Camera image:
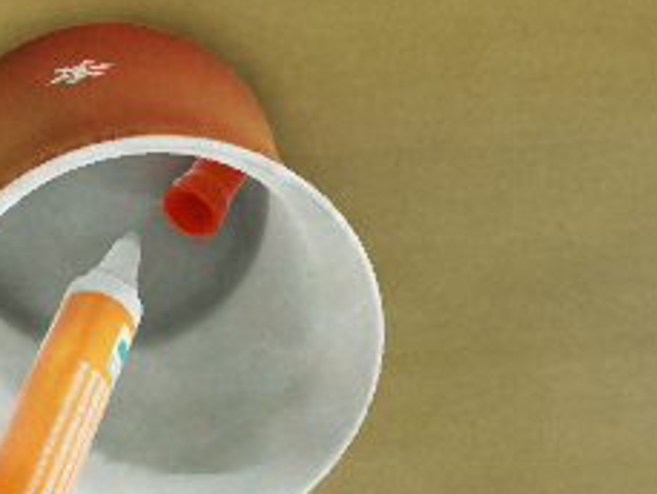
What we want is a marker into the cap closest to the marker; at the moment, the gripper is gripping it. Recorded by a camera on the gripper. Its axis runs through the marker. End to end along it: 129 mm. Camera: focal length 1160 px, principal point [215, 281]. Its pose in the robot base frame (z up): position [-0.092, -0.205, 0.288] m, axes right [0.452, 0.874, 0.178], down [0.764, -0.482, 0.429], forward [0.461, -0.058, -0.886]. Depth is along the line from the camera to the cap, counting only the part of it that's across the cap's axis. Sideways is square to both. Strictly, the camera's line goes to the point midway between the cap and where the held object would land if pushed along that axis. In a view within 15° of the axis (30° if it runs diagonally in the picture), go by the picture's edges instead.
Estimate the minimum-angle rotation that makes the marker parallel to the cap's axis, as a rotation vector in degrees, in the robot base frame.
[15, -1, -1]
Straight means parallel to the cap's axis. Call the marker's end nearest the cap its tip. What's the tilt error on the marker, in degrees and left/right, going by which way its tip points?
9° left
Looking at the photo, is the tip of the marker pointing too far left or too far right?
It's pointing too far left.
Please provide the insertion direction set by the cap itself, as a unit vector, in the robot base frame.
[0.00, 0.65, -0.76]
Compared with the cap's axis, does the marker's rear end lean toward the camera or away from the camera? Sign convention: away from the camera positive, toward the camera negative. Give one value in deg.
-12
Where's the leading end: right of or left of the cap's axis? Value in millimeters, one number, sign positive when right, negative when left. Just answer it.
-7.2
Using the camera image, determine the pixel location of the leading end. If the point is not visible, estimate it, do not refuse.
[133, 236]
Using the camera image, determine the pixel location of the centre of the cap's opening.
[190, 212]
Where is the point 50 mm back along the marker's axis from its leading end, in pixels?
[69, 385]
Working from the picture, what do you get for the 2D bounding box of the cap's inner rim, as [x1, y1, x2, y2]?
[166, 190, 214, 233]
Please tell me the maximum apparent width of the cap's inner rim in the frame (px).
53 px
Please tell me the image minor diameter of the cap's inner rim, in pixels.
35 px
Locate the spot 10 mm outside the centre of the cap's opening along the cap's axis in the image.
[171, 238]
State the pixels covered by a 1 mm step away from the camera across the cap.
2.8
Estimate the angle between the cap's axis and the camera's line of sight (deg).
48°
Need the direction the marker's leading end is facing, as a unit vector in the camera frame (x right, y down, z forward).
[0.20, -0.61, 0.76]
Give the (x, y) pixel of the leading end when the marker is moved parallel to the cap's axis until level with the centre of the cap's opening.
[166, 193]
